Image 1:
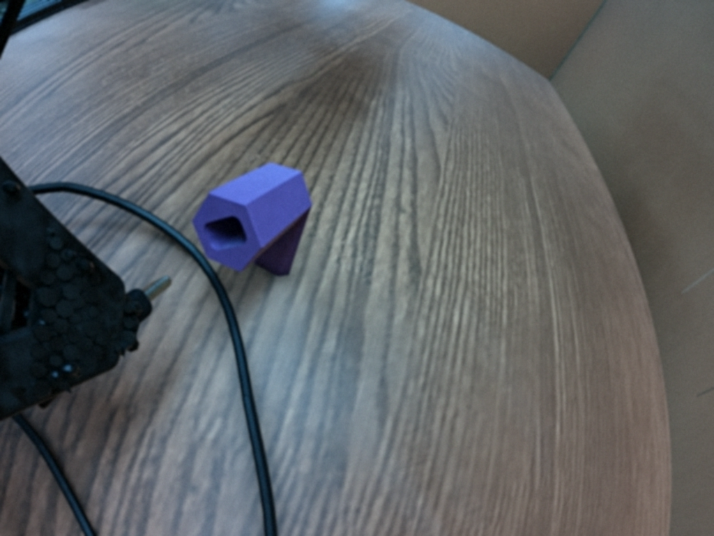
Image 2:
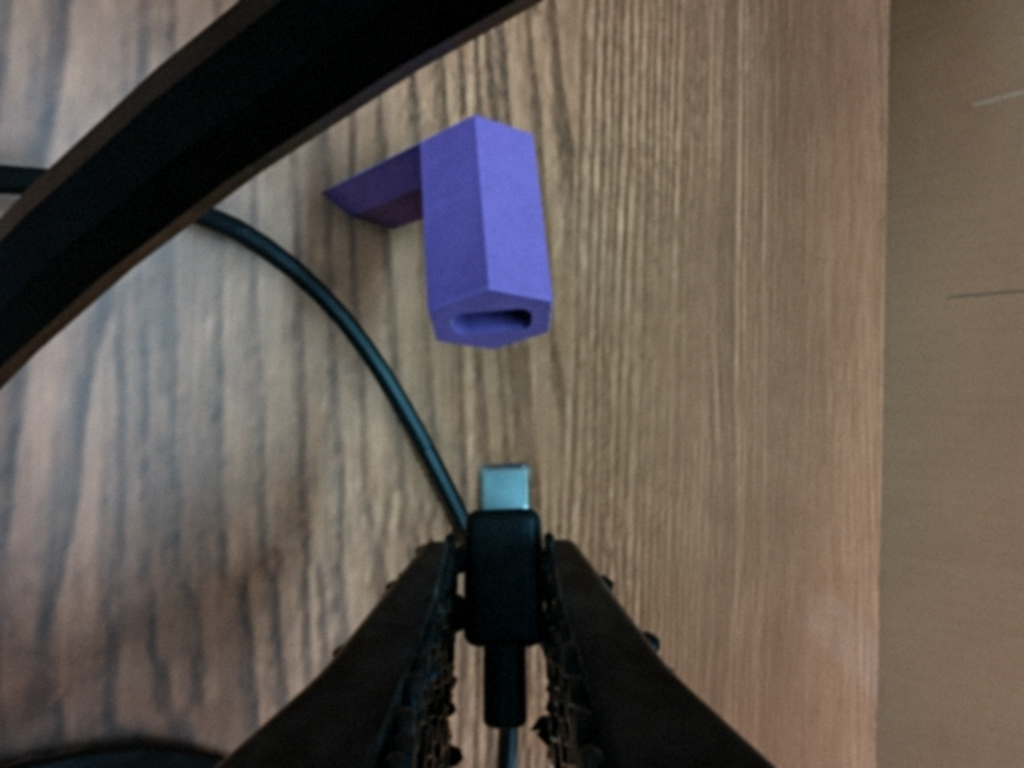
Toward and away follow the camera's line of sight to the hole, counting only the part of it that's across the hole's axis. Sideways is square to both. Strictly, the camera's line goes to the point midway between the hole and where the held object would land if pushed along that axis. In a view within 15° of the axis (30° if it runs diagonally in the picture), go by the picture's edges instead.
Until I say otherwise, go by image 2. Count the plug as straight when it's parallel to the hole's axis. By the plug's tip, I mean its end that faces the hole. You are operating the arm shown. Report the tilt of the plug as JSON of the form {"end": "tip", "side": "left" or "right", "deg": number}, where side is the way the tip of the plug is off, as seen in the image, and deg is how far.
{"end": "tip", "side": "right", "deg": 4}
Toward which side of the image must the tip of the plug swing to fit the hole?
Left
